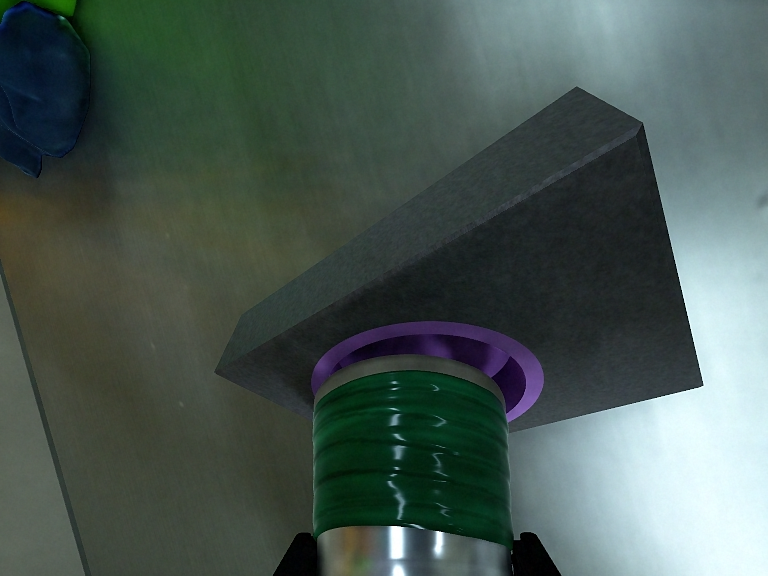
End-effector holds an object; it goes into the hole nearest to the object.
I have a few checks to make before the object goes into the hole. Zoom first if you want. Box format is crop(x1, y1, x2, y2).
crop(90, 116, 550, 576)
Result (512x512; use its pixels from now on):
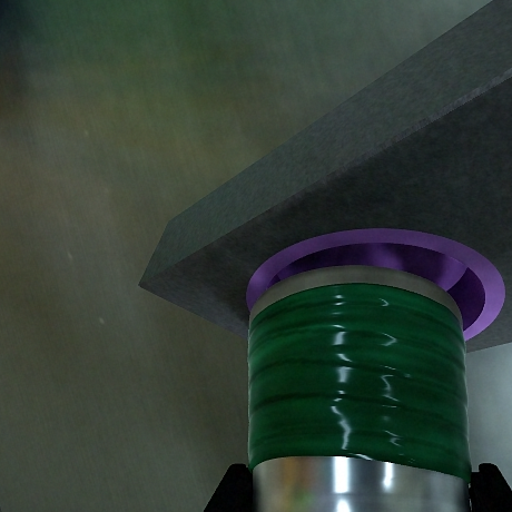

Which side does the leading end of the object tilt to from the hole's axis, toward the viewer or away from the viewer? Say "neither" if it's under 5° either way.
neither

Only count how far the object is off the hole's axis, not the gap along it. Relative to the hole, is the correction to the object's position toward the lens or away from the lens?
Toward the lens

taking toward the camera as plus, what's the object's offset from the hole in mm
-3.3 mm
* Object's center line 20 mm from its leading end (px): (355, 405)
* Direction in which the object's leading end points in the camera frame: [0.04, -0.67, 0.74]
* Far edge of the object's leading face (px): (357, 367)
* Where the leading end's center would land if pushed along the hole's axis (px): (353, 316)
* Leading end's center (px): (353, 325)
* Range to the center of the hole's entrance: 10.5 cm

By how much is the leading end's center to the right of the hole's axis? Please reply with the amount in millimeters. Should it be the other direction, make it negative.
-5.2
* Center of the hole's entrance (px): (371, 310)
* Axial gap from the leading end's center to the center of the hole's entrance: 2.7 mm
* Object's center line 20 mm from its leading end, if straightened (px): (355, 405)
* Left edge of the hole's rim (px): (265, 311)
